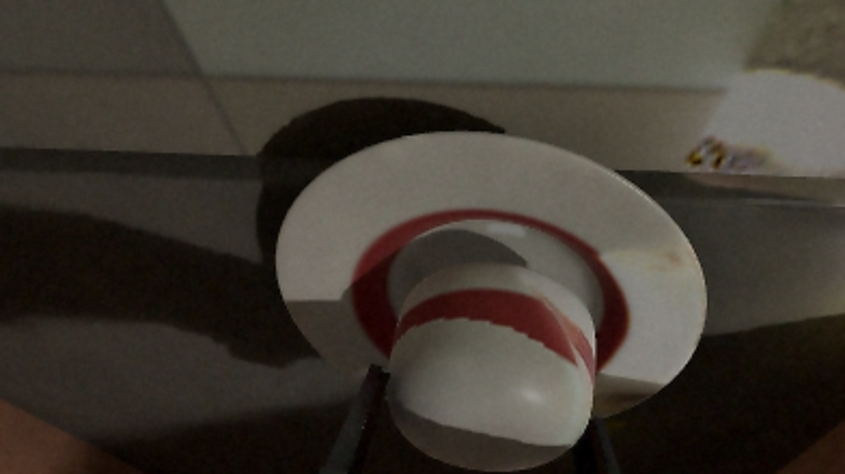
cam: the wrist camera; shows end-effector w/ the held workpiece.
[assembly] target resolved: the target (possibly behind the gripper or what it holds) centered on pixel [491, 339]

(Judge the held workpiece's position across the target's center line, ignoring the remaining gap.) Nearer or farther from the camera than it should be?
nearer
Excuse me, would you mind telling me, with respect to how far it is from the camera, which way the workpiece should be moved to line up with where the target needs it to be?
Farther from the camera
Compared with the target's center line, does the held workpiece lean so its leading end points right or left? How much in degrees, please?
1° left
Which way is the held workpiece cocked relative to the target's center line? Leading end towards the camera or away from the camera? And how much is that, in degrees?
0°
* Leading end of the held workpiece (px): (498, 334)
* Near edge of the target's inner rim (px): (516, 162)
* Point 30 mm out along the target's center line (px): (481, 399)
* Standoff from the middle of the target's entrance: 2.9 mm
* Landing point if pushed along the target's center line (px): (498, 329)
